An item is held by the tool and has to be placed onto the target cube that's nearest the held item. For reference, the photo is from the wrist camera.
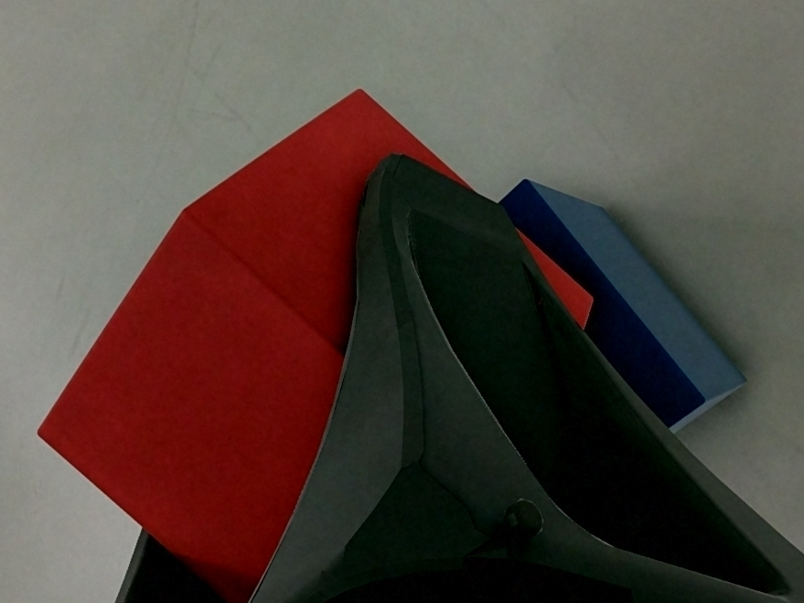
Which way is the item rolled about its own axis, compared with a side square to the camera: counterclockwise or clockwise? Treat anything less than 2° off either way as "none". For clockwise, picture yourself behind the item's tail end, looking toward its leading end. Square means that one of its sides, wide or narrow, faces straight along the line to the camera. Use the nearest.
clockwise
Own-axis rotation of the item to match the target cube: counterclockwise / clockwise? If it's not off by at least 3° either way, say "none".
none
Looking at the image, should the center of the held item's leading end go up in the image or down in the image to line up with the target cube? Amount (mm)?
down, 15.6 mm
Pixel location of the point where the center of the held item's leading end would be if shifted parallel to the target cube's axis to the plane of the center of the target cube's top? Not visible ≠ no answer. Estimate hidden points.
[438, 287]
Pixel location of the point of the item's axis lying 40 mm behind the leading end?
[283, 422]
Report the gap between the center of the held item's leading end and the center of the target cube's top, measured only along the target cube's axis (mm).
18.5 mm
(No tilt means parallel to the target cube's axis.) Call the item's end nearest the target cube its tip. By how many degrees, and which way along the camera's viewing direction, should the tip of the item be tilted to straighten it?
5° toward the camera
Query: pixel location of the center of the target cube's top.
[504, 367]
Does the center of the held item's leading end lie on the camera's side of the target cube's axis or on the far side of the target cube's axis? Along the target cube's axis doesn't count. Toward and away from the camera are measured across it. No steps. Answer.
far side
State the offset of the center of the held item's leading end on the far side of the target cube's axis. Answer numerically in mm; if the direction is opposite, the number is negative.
12.9
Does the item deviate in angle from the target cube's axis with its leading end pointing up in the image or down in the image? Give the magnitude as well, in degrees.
up, 29°
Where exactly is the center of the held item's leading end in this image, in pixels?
[389, 284]
